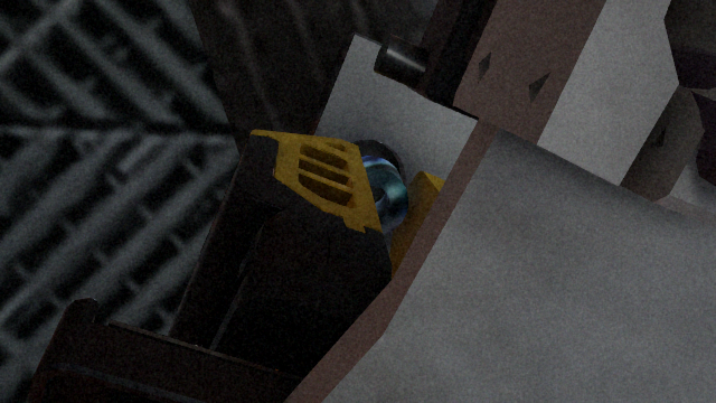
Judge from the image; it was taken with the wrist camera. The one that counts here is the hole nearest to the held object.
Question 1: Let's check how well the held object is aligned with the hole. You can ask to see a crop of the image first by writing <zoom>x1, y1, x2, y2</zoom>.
<zoom>260, 130, 440, 310</zoom>
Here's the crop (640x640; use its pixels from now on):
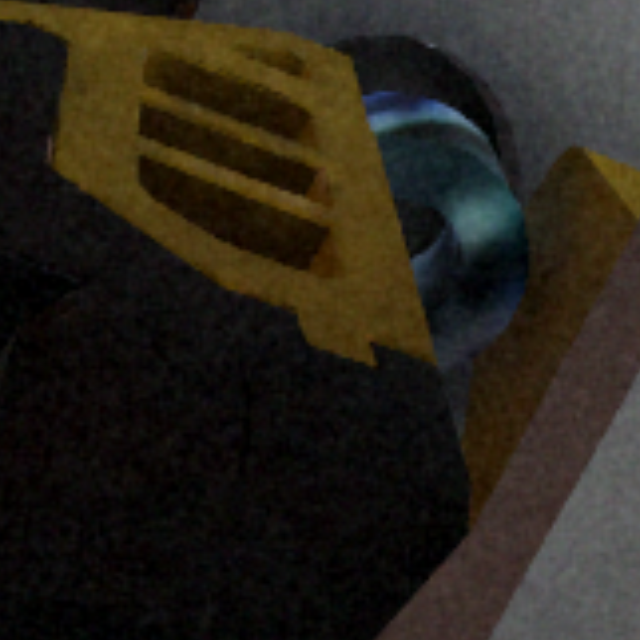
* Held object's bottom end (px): [387, 206]
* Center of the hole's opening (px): [380, 176]
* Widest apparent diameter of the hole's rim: 285 px
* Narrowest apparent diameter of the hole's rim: 276 px
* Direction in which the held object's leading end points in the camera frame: [-0.06, -0.31, 0.95]
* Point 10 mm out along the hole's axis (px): [399, 190]
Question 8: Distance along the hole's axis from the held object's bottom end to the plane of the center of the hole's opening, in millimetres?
Can't tell exactly when looking along the axis: about 4 to 26 mm. A side view would help.
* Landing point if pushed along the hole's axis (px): [353, 180]
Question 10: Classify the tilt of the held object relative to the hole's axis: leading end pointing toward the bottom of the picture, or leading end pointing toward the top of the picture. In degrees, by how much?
Up, 10 degrees
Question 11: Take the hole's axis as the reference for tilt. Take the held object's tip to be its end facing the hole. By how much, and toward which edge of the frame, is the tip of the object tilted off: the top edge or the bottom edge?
10° toward the top edge
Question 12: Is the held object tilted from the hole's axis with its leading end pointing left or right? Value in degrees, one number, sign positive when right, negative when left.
5
